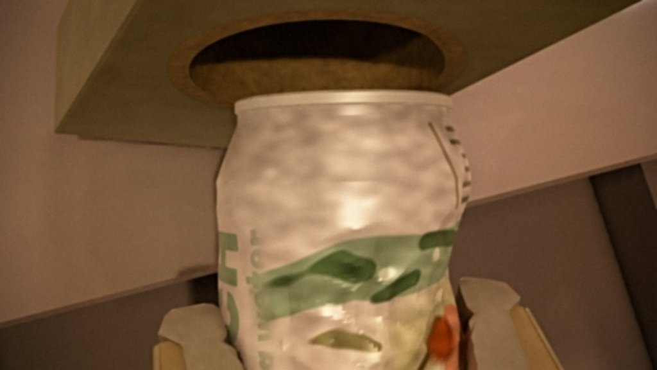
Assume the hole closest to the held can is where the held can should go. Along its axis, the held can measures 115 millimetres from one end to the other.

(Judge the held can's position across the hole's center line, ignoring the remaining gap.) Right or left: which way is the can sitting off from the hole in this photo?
right

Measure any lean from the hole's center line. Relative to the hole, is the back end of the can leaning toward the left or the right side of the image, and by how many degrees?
Toward the left side, 2 degrees

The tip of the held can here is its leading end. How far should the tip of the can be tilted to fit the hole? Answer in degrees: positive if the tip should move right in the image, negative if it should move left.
-2°

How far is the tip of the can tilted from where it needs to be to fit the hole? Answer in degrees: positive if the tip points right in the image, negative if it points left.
+2°

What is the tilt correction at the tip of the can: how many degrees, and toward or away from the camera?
13° away from the camera

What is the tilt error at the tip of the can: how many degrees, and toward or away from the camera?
13° toward the camera

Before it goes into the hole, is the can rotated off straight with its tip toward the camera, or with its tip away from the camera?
It's rotated with its tip toward the camera.
